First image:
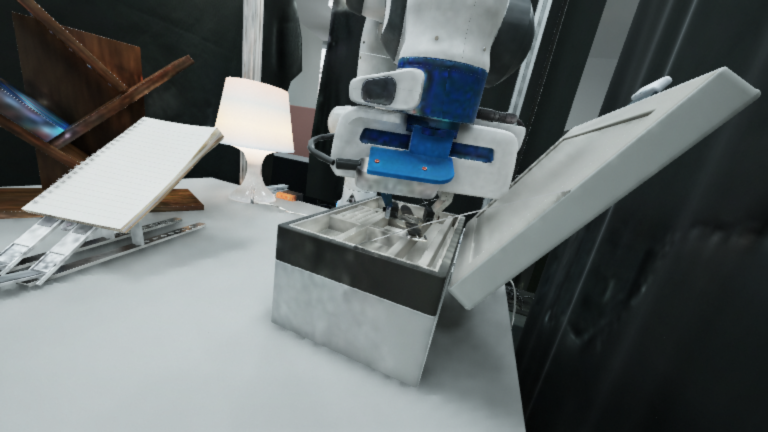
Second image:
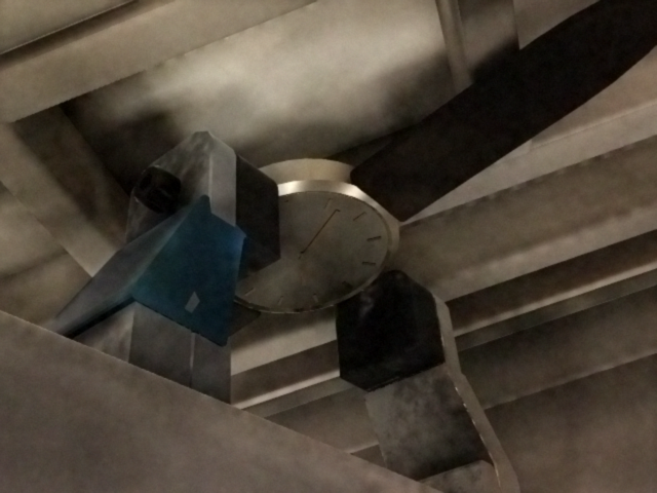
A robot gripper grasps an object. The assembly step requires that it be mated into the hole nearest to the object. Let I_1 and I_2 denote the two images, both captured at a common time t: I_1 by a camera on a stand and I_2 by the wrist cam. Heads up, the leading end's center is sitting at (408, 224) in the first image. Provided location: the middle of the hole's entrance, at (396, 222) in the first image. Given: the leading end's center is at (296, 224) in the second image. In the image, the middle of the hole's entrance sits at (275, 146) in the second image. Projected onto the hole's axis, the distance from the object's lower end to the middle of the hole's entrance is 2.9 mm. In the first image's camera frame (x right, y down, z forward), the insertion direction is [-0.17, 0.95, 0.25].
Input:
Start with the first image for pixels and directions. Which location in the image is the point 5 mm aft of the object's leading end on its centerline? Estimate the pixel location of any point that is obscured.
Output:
(409, 220)
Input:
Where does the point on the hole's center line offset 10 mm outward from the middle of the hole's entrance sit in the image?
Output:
(398, 215)
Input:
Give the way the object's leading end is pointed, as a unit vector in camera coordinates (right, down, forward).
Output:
[-0.16, 0.95, 0.27]
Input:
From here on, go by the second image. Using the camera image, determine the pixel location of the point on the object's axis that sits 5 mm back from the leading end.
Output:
(300, 244)
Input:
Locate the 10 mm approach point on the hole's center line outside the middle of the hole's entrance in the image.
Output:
(284, 187)
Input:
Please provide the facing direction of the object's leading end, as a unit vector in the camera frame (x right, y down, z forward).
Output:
[-0.17, -0.74, 0.65]
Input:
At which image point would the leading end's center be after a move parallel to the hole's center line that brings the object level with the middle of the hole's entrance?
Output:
(294, 212)
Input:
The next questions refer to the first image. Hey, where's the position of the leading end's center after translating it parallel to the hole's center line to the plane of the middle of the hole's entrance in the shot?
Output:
(408, 226)
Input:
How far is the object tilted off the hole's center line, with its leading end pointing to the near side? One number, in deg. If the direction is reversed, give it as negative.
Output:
-1
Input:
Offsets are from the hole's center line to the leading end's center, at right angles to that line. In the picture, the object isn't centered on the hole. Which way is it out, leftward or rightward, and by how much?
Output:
Rightward, 15.3 mm
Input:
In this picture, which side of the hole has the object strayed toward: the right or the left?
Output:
It has strayed toward the right.
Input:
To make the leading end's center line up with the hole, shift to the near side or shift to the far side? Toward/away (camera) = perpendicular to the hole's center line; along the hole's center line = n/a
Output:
far side
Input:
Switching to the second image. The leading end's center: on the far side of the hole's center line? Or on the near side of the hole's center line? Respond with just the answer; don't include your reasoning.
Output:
far side
